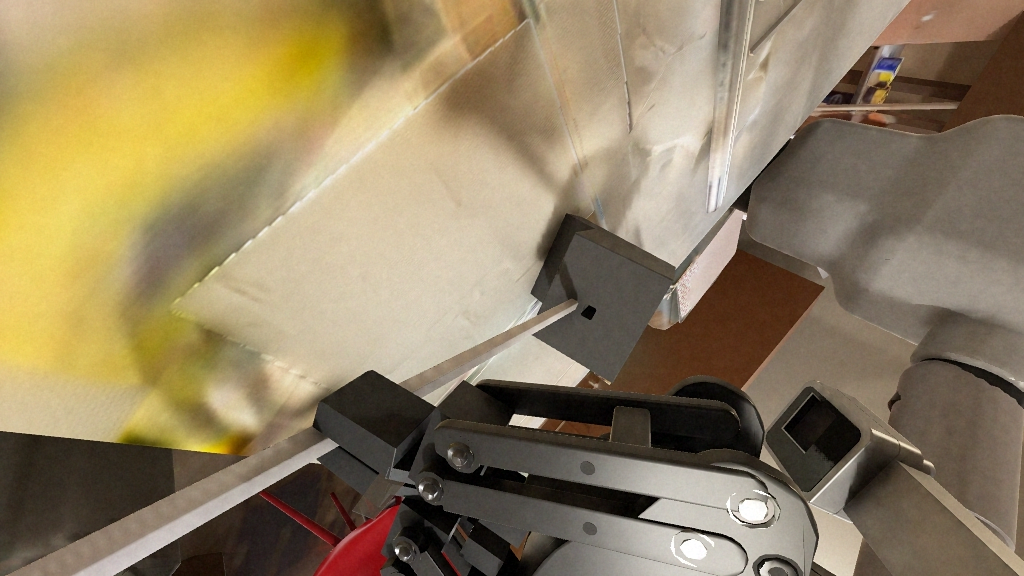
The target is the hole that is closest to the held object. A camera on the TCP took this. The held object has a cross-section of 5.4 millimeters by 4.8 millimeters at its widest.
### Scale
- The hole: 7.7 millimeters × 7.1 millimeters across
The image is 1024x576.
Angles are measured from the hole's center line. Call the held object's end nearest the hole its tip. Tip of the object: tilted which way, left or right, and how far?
4.8° to the right
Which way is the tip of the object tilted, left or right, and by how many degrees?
Right, 4.8 degrees
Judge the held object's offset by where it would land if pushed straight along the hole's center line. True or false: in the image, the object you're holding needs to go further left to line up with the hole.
False
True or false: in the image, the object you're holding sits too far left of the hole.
True
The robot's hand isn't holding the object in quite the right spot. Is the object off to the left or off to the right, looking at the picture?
It's off to the left.
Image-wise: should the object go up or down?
Down
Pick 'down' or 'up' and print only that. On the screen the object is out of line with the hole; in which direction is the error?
up
